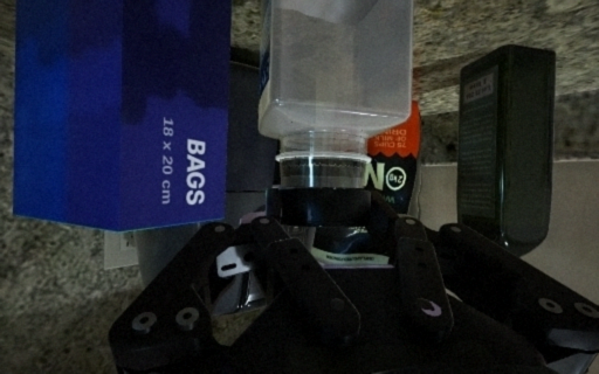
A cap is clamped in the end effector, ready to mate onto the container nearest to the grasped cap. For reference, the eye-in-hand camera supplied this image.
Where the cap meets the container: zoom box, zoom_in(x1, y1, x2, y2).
zoom_in(260, 150, 410, 300)
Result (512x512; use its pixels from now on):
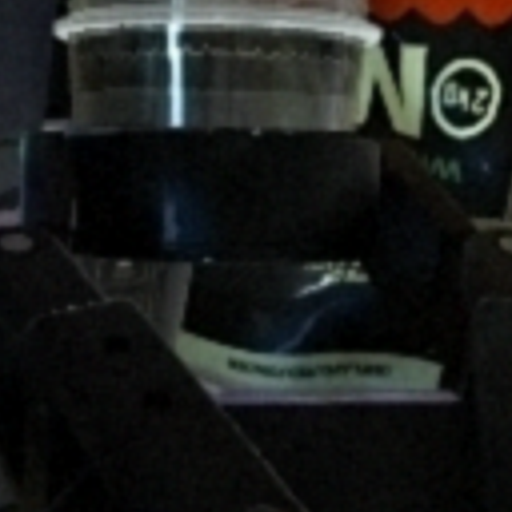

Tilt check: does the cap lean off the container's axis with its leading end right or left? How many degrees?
0.8° left

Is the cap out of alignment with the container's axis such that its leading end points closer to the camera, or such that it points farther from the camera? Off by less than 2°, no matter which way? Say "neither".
Farther
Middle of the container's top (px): [213, 128]
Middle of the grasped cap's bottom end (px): [216, 141]
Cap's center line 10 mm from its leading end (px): [215, 198]
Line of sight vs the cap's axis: 87.2°
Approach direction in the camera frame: [0.03, -1.00, 0.01]
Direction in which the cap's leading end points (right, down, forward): [0.02, -1.00, 0.06]
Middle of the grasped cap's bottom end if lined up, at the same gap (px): [212, 141]
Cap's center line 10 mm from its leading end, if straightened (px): [215, 198]
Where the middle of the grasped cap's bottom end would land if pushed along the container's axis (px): [216, 128]
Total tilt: 3.3°
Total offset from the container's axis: 1 mm
